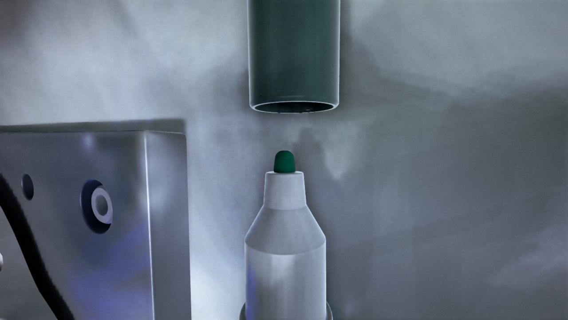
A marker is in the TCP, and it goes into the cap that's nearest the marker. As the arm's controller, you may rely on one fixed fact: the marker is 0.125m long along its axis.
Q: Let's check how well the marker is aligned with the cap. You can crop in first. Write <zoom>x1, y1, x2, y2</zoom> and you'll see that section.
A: <zoom>120, 50, 380, 310</zoom>
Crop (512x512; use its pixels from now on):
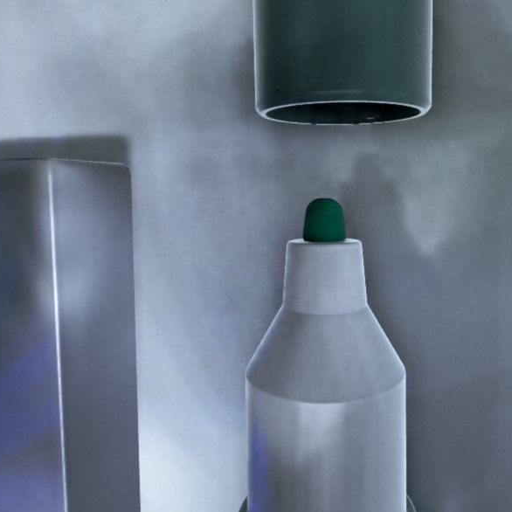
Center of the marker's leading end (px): (323, 198)
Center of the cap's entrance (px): (342, 114)
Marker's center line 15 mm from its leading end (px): (325, 355)
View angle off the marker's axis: 89°
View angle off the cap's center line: 82°
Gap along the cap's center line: 8 mm
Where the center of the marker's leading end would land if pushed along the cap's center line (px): (323, 110)

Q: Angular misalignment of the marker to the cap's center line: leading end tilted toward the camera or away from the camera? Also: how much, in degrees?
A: 4° away

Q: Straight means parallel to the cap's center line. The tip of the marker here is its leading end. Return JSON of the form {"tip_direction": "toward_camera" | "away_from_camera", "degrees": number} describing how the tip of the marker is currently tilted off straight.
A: {"tip_direction": "away_from_camera", "degrees": 4}

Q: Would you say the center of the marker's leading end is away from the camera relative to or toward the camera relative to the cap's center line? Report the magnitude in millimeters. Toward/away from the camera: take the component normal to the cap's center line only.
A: 3 mm toward

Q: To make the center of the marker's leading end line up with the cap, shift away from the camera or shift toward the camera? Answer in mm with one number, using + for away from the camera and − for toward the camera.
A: 3
